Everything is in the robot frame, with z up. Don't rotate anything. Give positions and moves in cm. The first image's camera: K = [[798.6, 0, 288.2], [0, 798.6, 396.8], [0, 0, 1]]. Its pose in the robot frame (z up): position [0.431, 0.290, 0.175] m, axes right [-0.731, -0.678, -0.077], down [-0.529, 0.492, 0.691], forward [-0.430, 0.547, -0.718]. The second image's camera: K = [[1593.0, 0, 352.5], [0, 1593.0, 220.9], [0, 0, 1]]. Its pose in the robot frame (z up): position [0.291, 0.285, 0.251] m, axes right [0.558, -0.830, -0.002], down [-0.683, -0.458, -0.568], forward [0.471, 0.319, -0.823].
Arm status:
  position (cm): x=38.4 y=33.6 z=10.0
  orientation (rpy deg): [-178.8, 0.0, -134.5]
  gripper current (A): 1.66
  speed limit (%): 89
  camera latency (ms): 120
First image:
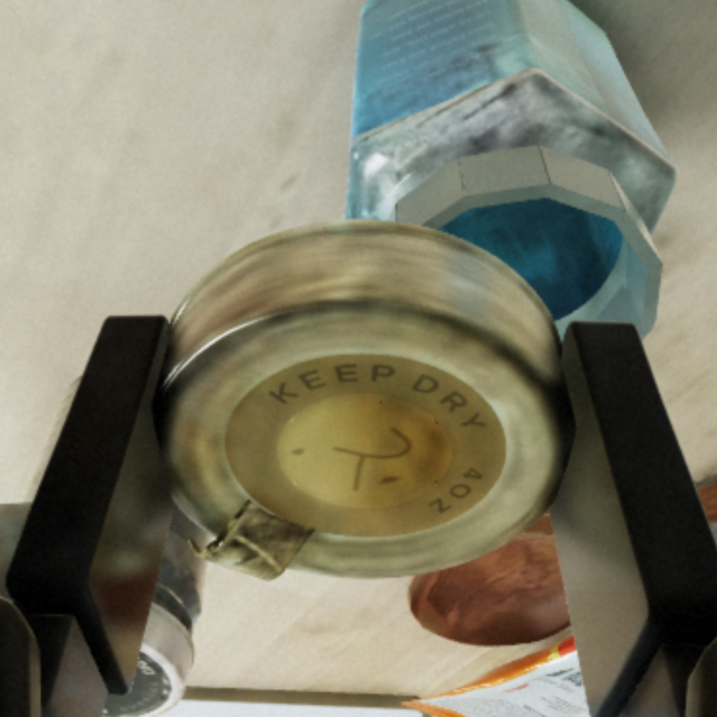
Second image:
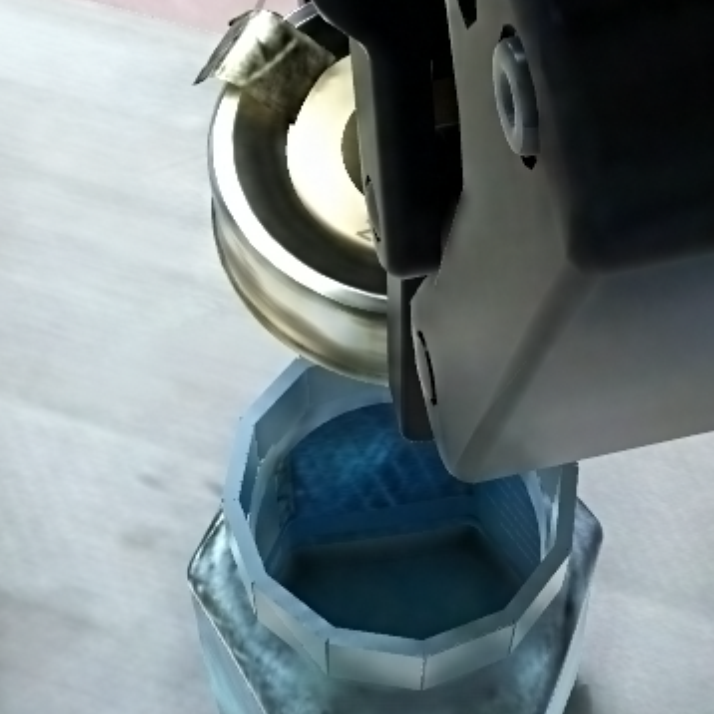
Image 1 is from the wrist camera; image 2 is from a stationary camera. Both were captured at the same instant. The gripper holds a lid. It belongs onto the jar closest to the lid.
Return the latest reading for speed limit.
89%
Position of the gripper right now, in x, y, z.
x=38.4 y=33.6 z=10.0
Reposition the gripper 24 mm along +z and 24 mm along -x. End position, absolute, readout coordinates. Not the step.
x=36.0 y=33.6 z=12.4
